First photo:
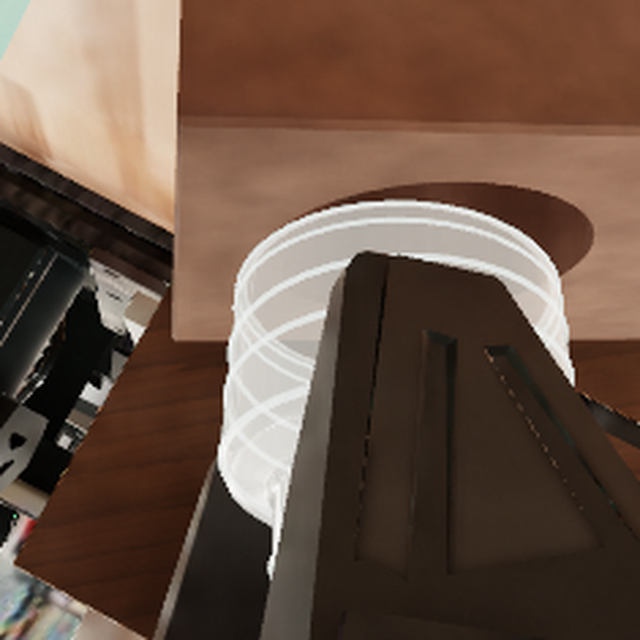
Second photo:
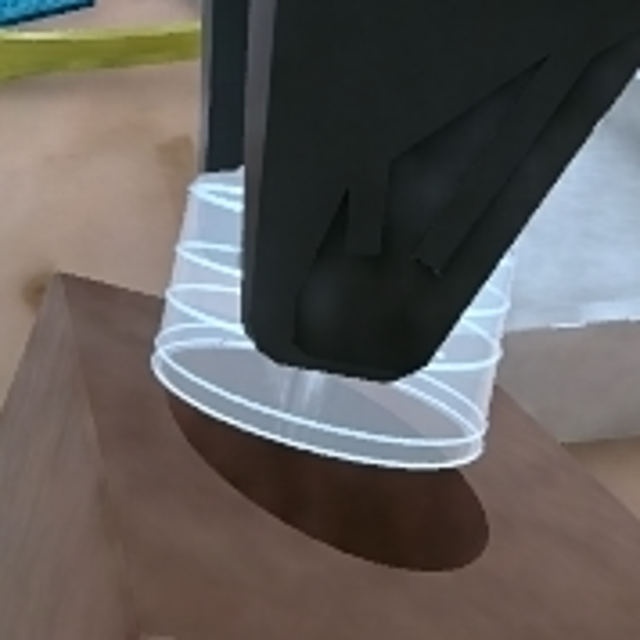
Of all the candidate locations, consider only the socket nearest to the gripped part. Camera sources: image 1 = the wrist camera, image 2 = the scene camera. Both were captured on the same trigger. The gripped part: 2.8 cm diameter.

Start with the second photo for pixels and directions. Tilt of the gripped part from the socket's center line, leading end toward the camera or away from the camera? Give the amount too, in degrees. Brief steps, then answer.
If it were straight, the gripped part would be seen about 68° from end-on
It's seen about 75° from end-on
Its tail end leans 75 - 68 = 7° away from the camera, so its leading end points toward the camera
Answer: Toward, 7 deg
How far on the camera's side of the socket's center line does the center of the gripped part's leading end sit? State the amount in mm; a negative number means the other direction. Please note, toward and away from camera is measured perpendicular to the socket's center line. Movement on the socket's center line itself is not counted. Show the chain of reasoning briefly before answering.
The second photo: leading end at (312, 397), socket at (323, 443)
The first photo: leading end at (397, 298), socket at (427, 254)
Let g be the gap along the axis, d the offset away from the second photo's camera, and s the offset to the right in the second photo
s ≈ -2.3 mm
In the second photo it looks 2.8 mm out along the axis: 0.91 g + 0.41 d + 0.01 s = 2.8
In the first photo it looks -2.9 mm across the axis (right is positive): 0.73 d + 0.68 s = -2.9
Solving: g = 3.9 mm, d = -1.8 mm
Answer: 1.8
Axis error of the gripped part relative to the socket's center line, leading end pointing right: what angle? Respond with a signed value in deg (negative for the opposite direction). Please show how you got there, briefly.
Leading end at (312, 397)
10 mm back along its center line: (335, 279)
If it were straight, that would be at (357, 290)
The difference has a component of 24.6 px left
At about 12.29 px/mm, that's 24.6 / 12.29 = 2.0 mm
Its tail end leans asin(2.0 / 10) = 12° that way, so its leading end points right
Answer: 12
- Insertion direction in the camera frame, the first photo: [-0.05, -0.84, 0.54]
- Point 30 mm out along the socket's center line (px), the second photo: (460, 121)
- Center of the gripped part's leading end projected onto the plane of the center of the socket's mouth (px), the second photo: (295, 438)
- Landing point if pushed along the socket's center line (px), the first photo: (394, 255)
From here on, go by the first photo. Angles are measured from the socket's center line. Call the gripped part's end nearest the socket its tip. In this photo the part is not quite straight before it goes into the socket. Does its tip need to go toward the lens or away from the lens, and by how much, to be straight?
Toward the lens, 13°
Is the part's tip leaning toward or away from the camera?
It's leaning away from the camera.
